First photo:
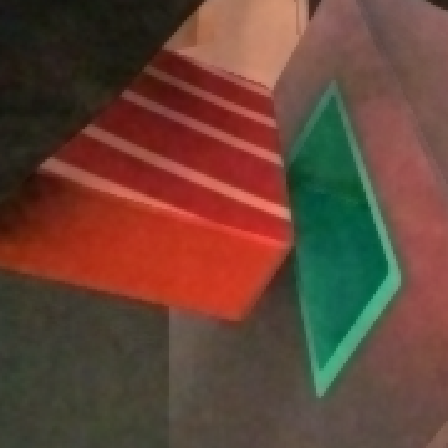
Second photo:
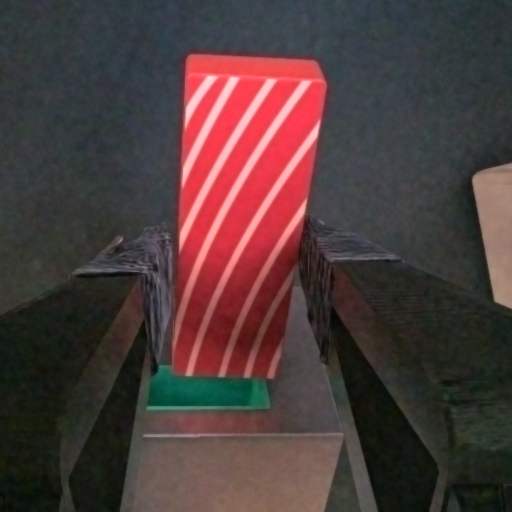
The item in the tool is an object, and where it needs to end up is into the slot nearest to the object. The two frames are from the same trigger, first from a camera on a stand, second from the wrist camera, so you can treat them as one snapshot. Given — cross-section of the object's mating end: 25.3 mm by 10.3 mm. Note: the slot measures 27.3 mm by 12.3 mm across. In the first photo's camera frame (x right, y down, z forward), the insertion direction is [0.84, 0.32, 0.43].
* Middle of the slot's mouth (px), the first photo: (327,217)
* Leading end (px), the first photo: (261,194)
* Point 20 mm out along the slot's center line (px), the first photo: (122,156)
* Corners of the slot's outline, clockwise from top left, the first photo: (333,93), (390,271), (319,373), (282,179)
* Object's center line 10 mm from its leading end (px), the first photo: (165,165)
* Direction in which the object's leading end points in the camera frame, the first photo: [0.84, 0.33, 0.43]
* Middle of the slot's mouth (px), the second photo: (202,386)
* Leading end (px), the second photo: (224,362)
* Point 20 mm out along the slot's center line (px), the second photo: (208,324)
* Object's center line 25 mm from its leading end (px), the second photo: (232,282)
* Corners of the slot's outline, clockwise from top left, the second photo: (146,367), (255,368), (261,406), (146,406)
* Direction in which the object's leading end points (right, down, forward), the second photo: [-0.06, 0.83, 0.56]
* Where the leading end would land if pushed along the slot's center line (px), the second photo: (222,377)
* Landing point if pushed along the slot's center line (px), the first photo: (305,207)
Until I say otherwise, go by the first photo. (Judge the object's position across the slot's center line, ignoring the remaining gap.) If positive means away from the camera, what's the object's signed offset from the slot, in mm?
+5.8 mm
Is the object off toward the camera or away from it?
away
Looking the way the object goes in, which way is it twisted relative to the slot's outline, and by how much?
Clockwise, 2°
